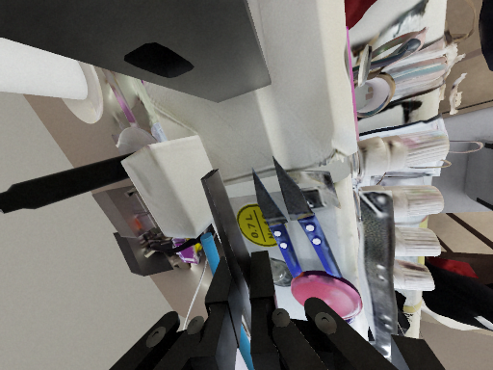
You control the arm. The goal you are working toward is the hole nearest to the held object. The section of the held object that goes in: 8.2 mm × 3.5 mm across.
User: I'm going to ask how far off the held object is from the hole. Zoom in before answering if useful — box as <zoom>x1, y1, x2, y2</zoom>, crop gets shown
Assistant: <zoom>80, 20, 350, 290</zoom>
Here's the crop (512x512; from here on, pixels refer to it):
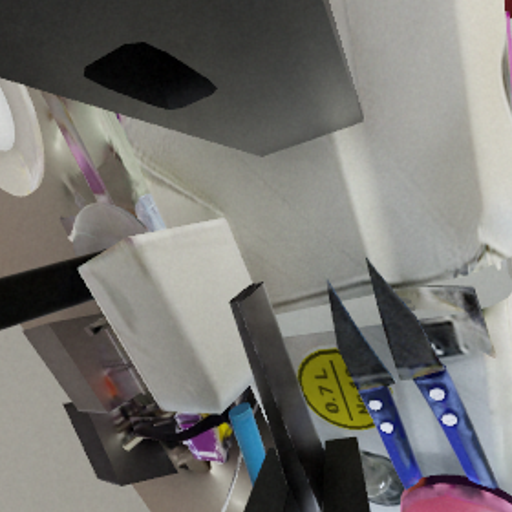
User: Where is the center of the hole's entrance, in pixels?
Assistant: [159, 83]
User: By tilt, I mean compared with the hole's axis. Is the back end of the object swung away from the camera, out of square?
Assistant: Yes
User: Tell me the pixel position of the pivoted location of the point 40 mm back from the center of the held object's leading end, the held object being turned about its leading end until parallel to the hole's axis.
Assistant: [314, 487]
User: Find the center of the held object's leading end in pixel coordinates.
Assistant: [247, 291]
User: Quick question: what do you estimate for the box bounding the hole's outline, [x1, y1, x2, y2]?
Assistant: [71, 34, 223, 112]
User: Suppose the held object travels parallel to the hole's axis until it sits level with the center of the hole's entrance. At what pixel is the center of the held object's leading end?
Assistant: [178, 89]
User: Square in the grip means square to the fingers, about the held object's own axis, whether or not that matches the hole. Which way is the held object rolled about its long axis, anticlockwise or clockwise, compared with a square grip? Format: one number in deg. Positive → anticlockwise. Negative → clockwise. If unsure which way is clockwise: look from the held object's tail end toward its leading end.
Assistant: 12
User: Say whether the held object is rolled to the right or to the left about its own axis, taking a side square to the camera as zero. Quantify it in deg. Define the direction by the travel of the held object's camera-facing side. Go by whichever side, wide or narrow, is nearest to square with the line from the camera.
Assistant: left, 31 degrees
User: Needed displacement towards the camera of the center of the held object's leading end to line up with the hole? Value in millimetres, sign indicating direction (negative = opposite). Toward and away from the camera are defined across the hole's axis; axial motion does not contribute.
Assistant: 1.8
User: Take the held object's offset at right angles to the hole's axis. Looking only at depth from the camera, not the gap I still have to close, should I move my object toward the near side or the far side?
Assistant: Toward the near side.
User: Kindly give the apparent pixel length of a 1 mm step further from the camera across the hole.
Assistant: 5.2
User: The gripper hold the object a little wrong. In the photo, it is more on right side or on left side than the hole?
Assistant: Right side
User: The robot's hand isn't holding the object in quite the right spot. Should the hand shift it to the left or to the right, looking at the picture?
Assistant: It should shift it to the left.
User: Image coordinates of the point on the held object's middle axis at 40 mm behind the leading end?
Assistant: [309, 474]
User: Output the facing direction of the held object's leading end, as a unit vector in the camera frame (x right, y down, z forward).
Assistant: [-0.21, -0.89, -0.40]
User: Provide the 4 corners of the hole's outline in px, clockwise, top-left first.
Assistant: [71, 74], [139, 34], [223, 89], [171, 112]
